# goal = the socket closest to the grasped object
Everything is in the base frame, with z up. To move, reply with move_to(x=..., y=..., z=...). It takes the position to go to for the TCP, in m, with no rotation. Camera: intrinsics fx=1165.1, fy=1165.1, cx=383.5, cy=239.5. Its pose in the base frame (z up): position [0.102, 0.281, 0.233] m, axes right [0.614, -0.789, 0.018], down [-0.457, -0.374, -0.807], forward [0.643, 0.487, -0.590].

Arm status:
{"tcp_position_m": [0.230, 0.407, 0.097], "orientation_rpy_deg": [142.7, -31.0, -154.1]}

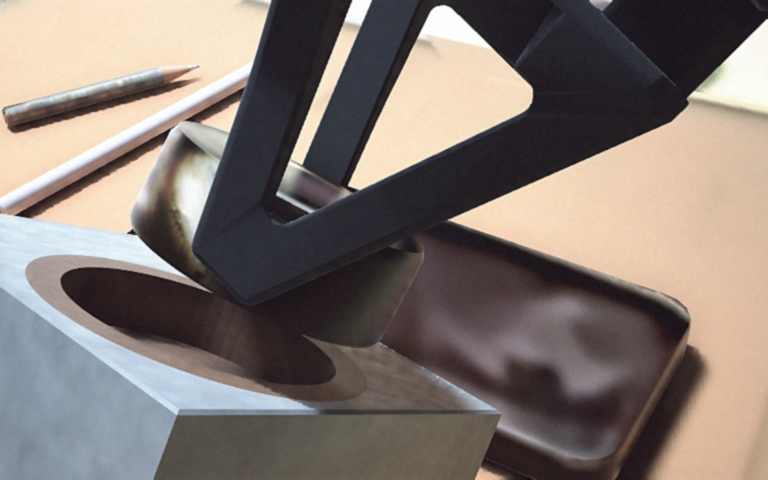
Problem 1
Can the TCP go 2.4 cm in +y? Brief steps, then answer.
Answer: Now at [0.230, 0.407, 0.097]
Move by [0.000, 0.024, 0.000]
x: 0.230 + 0.000 = 0.230
y: 0.407 + 0.024 = 0.431
z: 0.097 + 0.000 = 0.097
=> move_to(x=0.230, y=0.431, z=0.097)
